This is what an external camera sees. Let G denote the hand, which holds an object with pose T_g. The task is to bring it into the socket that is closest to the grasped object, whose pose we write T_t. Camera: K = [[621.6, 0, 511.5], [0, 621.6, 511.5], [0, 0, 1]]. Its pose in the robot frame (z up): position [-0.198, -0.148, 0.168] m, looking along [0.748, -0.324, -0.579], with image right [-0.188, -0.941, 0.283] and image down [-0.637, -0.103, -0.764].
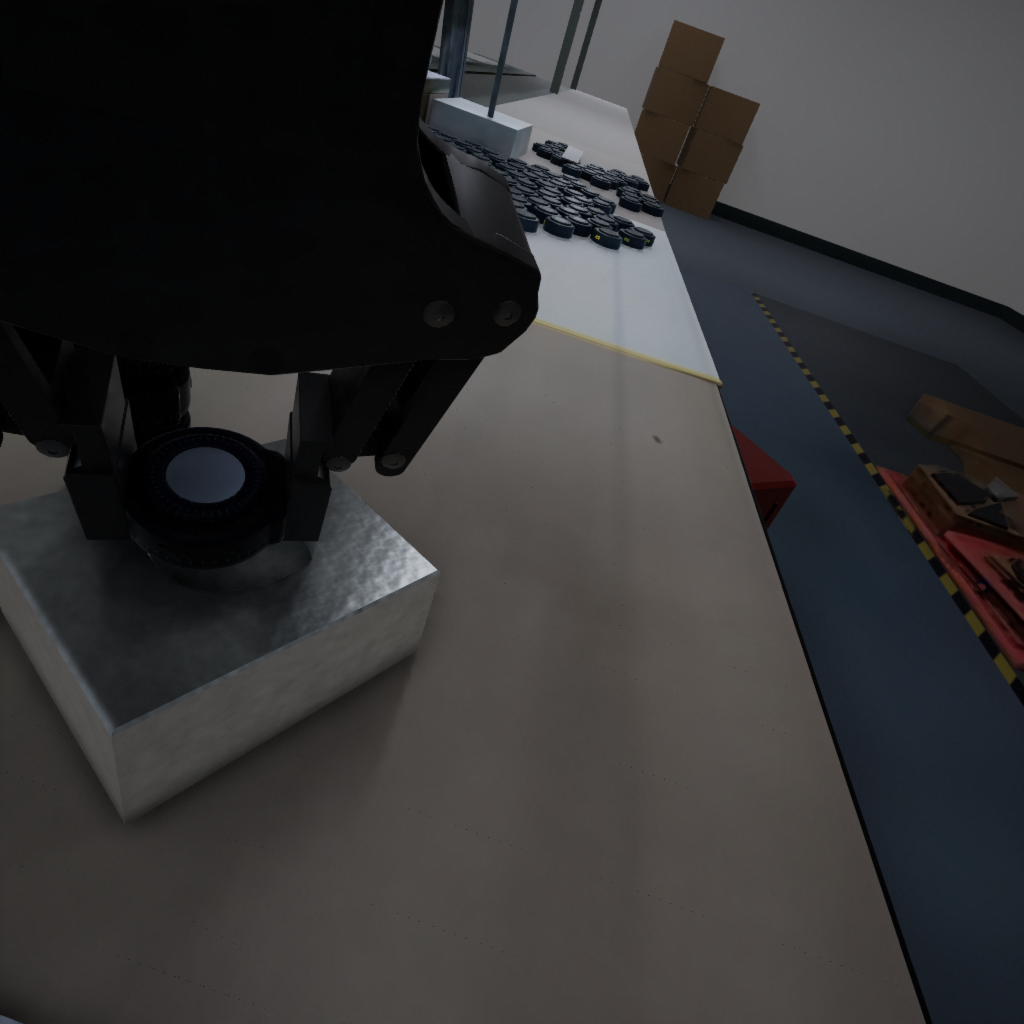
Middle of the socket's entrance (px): (235,537)
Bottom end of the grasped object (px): (212,510)
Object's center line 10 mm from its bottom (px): (211,481)
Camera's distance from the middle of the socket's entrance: 14.7 cm
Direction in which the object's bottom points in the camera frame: [-0.34, 0.57, 0.74]
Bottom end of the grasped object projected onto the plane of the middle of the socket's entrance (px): (212,533)
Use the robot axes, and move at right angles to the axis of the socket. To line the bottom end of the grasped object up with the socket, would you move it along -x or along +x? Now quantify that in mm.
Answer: -x, 1 mm
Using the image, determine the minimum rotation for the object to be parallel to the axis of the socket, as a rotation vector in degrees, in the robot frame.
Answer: [-1, 15, 0]
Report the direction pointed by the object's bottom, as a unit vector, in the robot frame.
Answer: [0.26, 0.02, -0.97]
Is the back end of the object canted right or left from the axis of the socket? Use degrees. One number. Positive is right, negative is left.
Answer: -1
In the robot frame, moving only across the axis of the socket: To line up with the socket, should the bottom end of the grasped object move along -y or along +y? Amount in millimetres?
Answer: -y, 5 mm
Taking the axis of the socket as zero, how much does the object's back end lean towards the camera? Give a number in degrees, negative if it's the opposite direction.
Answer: 15
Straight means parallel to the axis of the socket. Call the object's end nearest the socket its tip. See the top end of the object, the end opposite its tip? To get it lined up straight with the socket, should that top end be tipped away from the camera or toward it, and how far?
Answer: Away from the camera, 15 degrees.
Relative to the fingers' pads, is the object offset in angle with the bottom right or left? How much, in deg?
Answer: 0°
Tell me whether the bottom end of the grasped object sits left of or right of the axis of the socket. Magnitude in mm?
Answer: Left, 4 mm
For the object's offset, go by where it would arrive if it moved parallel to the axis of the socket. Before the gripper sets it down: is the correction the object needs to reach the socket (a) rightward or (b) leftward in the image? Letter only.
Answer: a
